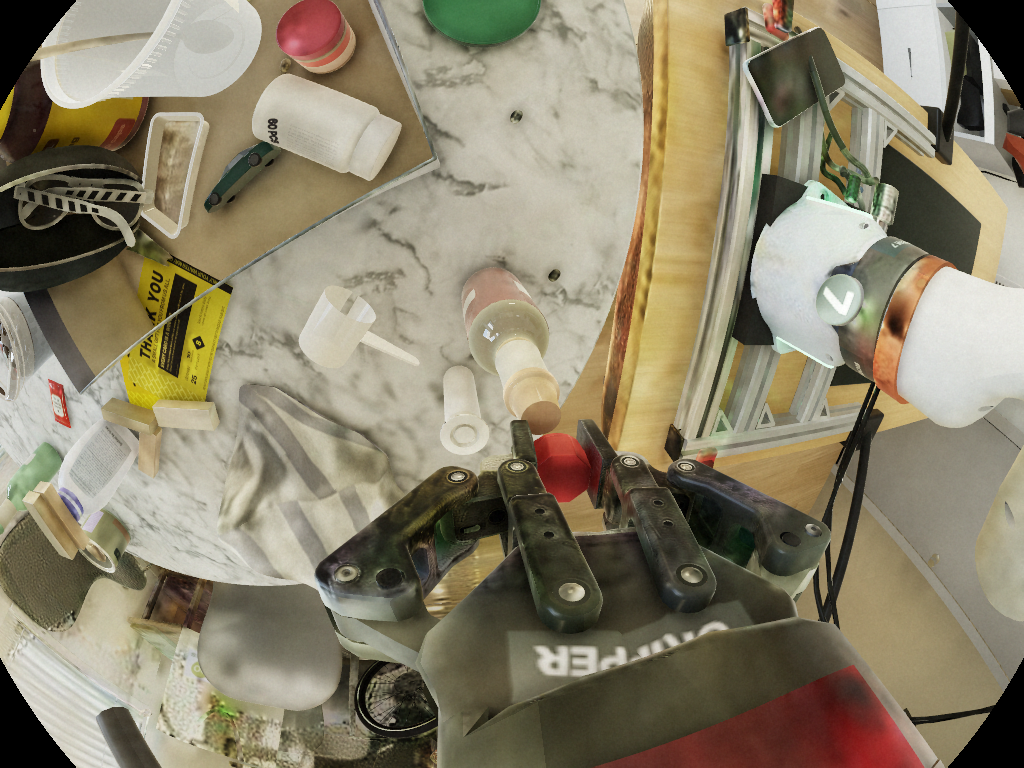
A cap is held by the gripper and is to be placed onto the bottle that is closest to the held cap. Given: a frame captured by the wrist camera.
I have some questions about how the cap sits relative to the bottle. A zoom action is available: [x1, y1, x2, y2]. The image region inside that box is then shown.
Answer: [480, 380, 610, 510]
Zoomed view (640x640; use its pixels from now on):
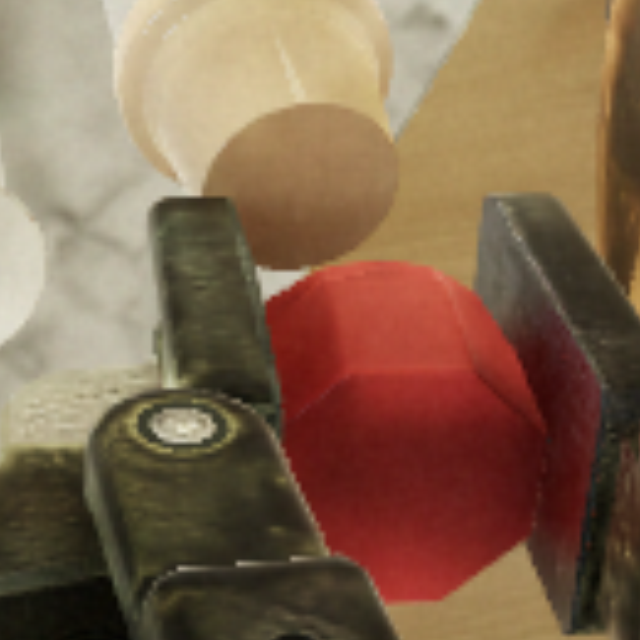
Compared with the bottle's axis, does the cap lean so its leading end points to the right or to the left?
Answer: Right
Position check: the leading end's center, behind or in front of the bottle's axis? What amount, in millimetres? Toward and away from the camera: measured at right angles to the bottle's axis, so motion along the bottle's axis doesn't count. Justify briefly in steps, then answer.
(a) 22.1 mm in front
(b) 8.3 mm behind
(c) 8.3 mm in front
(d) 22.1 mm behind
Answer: Leading end at x=365, y=381, bottle at x=301, y=190
Gap along the axis ≈ 16.5 mm
Pushed straight on, it lands at x=318, y=263
Its miss has a component of 74.6 px away from the viewer
Scale that way ≈ 9.01 px/mm
Offset = 74.6 / 9.01 = 8.3 mm
So: b
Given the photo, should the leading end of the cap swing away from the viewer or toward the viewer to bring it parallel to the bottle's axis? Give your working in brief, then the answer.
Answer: If it were straight, the cap would be seen about 43° from end-on
It's seen about 37° from end-on
Its tail end leans 43 - 37 = 6° toward the viewer, so its leading end points away from the viewer
So: Toward
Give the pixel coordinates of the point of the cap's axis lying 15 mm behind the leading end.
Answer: x=397, y=496
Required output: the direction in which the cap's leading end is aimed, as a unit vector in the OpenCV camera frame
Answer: [-0.08, -0.43, 0.90]
